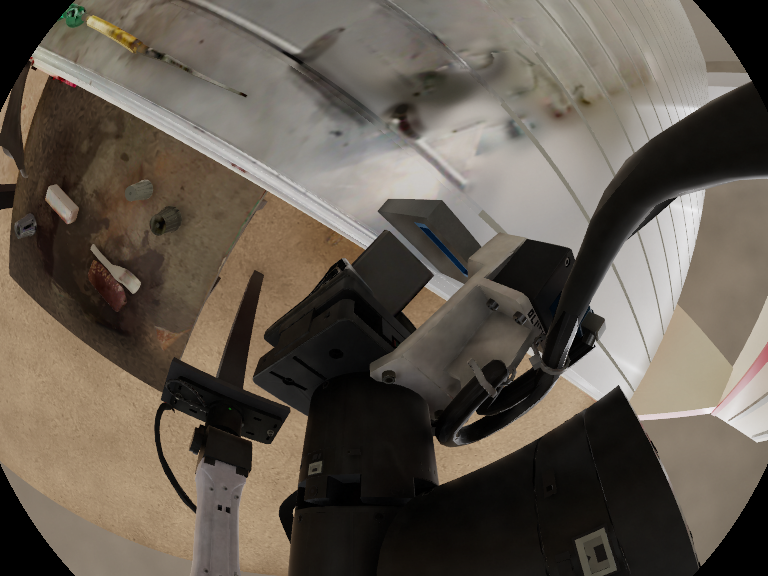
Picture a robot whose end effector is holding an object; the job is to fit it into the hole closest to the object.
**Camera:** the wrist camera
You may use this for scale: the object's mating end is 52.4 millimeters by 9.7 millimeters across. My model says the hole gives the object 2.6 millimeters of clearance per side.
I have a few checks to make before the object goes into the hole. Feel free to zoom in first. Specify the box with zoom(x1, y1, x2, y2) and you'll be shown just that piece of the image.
zoom(330, 160, 500, 330)
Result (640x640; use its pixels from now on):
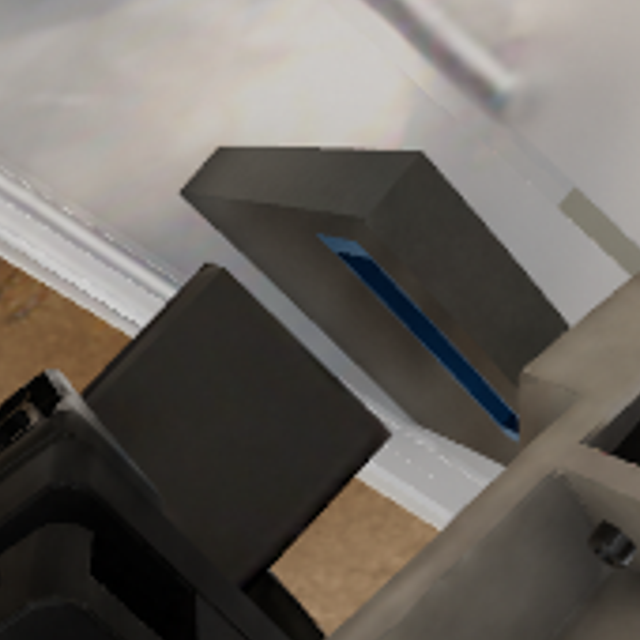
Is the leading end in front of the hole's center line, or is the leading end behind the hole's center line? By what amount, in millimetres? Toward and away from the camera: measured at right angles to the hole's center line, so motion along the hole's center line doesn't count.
Can't tell exactly from this view: somewhere between 3.0 mm in front and 12.0 mm behind. I'd look again from closer, or from another side.
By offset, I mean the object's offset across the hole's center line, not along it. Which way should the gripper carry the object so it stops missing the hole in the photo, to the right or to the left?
It should carry it to the right.
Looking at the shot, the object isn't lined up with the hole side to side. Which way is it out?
Left
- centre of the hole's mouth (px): (442, 349)
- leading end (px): (303, 349)
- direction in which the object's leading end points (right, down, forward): [0.65, -0.76, -0.01]
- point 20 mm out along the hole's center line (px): (380, 426)
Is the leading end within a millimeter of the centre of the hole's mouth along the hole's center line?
no
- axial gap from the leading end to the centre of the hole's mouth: 17.8 mm
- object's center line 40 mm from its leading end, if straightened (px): (175, 504)
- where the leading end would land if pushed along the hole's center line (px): (359, 282)
